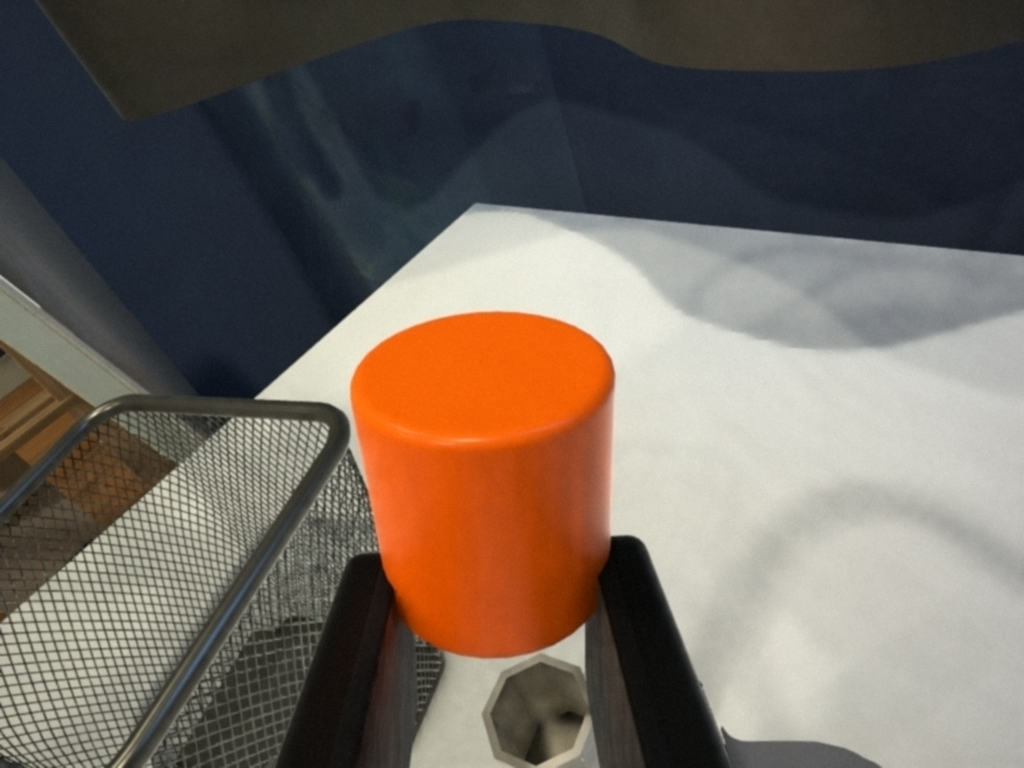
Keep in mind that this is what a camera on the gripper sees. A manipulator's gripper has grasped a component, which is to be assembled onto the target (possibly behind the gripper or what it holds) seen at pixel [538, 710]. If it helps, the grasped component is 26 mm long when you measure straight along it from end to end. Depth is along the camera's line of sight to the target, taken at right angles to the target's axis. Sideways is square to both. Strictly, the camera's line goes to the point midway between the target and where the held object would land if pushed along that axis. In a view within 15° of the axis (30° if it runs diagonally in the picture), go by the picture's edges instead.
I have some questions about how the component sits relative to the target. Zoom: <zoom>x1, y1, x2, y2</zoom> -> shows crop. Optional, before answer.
<zoom>180, 168, 780, 768</zoom>
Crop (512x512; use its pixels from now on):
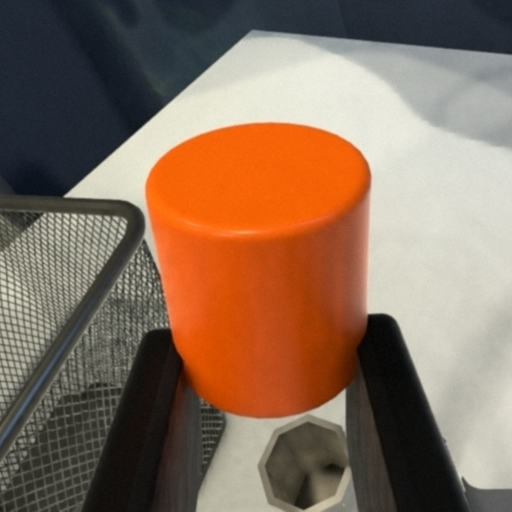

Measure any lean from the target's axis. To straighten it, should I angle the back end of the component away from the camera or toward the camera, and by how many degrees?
Toward the camera, 3 degrees

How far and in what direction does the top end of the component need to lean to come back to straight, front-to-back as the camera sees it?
3° toward the camera

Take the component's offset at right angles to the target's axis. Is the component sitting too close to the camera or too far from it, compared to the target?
Too close

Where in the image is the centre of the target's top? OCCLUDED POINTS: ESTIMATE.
(306, 463)

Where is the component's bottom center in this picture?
(271, 343)

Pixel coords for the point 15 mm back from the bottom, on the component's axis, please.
(264, 251)

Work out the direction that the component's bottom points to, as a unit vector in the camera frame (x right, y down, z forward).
[0.05, 0.86, 0.51]

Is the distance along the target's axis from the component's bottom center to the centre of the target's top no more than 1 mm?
No

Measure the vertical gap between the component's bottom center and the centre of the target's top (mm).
47 mm

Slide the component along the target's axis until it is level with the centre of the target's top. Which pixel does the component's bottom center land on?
(350, 483)

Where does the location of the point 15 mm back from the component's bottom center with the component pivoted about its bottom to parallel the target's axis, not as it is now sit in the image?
(231, 273)

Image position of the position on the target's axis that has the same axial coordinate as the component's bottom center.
(215, 325)

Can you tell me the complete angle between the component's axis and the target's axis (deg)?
18°

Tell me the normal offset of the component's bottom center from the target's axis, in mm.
9 mm
